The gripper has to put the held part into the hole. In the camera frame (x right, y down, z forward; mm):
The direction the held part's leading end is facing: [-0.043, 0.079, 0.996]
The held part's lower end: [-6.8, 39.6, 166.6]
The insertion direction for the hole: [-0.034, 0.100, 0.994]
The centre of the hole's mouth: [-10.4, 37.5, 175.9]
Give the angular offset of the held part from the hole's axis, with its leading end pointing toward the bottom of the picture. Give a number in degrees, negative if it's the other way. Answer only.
-1.2

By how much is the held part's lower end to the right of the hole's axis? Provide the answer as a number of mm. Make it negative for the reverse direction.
3.3

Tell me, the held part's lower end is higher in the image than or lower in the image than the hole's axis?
Lower
